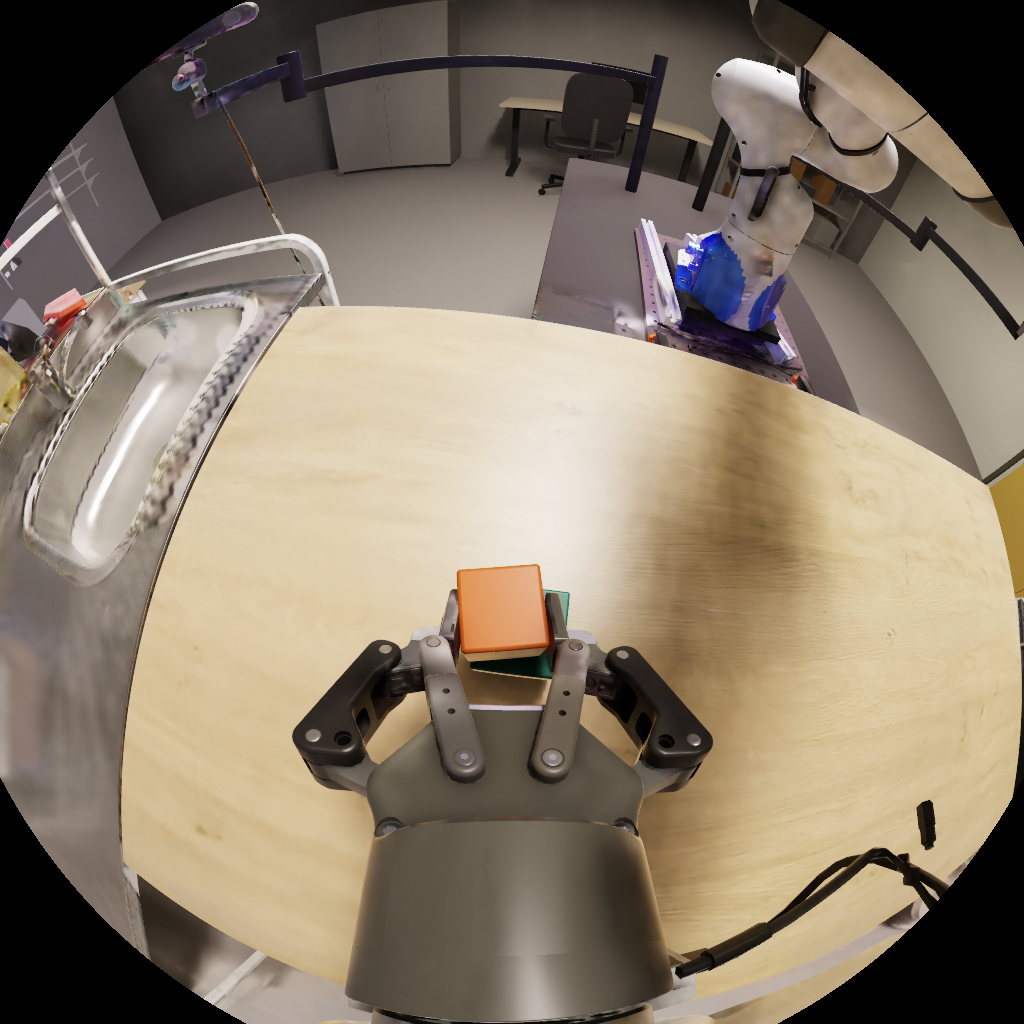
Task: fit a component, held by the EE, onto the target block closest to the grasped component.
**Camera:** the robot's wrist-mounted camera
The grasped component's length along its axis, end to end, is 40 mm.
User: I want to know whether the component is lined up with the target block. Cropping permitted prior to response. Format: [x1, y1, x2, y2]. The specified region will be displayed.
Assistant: [360, 490, 640, 770]
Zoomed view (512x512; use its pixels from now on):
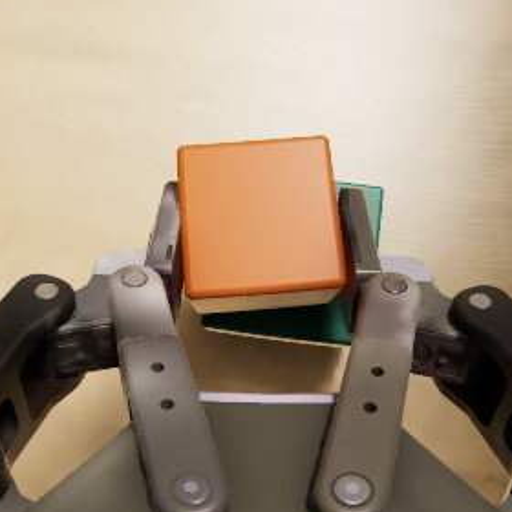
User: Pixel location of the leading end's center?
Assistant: (257, 245)
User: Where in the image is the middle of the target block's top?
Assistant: (295, 256)
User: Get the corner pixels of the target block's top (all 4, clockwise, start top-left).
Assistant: (224, 164), (385, 185), (369, 348), (199, 327)
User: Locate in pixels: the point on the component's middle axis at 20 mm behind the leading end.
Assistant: (258, 231)
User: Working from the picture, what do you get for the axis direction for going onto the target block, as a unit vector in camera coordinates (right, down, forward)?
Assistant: [-0.05, 0.41, 0.91]
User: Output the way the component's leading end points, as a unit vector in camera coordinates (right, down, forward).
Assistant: [-0.04, 0.46, 0.89]
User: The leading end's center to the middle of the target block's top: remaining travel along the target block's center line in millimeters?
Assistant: Hard to tell when looking along the axis: roughly 0 to 14 mm. A look from the side would help.
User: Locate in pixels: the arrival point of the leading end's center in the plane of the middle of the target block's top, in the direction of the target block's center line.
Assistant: (257, 246)
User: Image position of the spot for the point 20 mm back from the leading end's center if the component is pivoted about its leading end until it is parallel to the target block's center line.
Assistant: (259, 234)
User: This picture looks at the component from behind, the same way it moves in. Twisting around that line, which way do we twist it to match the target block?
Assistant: Clockwise.
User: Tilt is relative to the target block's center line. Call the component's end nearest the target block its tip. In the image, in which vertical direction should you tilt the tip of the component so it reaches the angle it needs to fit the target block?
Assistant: Up
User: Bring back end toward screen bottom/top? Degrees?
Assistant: Toward screen bottom, 2.7°
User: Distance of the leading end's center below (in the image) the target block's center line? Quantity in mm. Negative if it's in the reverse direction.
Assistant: -3
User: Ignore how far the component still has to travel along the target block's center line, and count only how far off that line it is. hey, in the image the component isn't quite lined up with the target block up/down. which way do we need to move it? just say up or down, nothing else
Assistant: down
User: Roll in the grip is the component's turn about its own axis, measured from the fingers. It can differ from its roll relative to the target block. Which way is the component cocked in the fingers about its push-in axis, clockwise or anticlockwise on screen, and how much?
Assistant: anticlockwise, 6.4°
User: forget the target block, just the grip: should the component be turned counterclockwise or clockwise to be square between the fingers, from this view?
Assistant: clockwise
